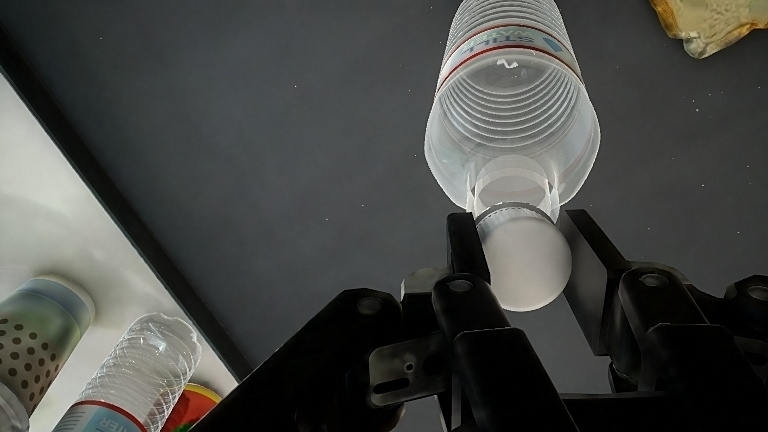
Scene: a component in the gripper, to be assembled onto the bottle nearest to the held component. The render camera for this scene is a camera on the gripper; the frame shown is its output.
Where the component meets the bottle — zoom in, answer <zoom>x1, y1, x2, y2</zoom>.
<zoom>400, 130, 590, 320</zoom>
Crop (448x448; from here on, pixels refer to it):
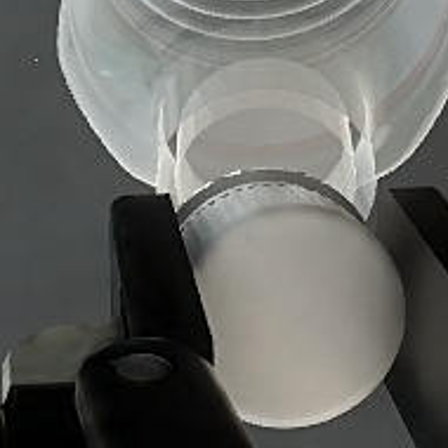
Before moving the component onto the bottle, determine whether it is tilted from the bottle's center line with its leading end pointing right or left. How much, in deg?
10° left
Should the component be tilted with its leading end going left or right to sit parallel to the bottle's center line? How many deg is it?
10° right
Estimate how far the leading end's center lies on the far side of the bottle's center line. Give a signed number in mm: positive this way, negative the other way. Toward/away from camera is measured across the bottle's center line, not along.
4.9
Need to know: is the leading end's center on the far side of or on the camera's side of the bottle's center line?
far side
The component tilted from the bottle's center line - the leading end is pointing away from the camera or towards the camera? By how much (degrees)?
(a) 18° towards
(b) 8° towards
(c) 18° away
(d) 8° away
c
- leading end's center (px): (262, 280)
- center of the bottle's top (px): (264, 185)
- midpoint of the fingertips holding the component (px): (266, 265)
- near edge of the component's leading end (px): (251, 167)
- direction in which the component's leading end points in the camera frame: [0.01, -0.21, 0.98]
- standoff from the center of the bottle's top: 13.7 mm
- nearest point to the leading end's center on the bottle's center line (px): (267, 245)
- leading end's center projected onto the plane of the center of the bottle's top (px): (260, 219)
